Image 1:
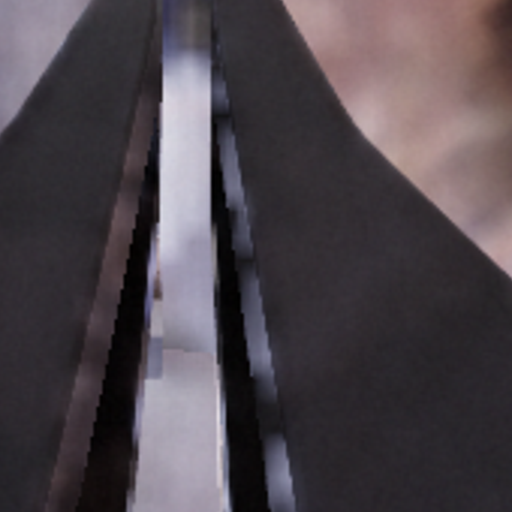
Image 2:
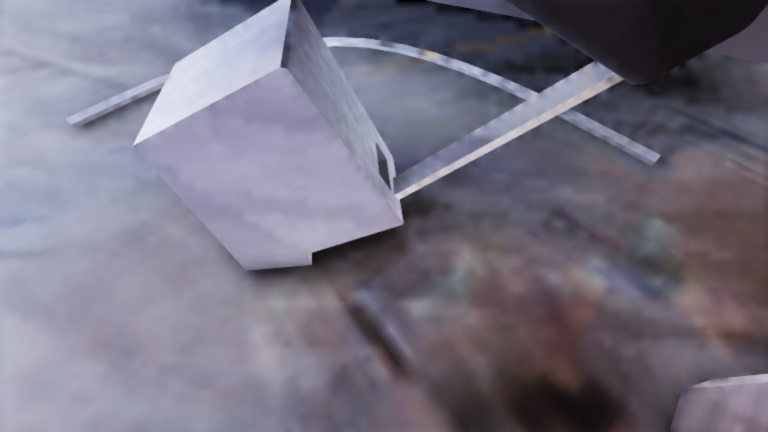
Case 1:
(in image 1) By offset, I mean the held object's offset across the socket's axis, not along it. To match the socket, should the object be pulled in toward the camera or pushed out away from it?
Pushed out

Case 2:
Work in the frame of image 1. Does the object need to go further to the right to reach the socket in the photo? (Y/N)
N

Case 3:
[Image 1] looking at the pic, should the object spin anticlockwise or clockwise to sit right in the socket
anticlockwise

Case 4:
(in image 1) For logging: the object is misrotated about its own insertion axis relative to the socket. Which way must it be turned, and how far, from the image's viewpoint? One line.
counterclockwise 7.9 degrees

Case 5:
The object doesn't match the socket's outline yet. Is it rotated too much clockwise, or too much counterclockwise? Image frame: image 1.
It's rotated too much clockwise.

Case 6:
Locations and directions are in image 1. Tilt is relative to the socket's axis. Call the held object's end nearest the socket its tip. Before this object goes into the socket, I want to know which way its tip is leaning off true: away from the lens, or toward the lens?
Away from the lens

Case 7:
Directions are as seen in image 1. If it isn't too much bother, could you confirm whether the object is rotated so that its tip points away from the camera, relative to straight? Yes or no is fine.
Yes
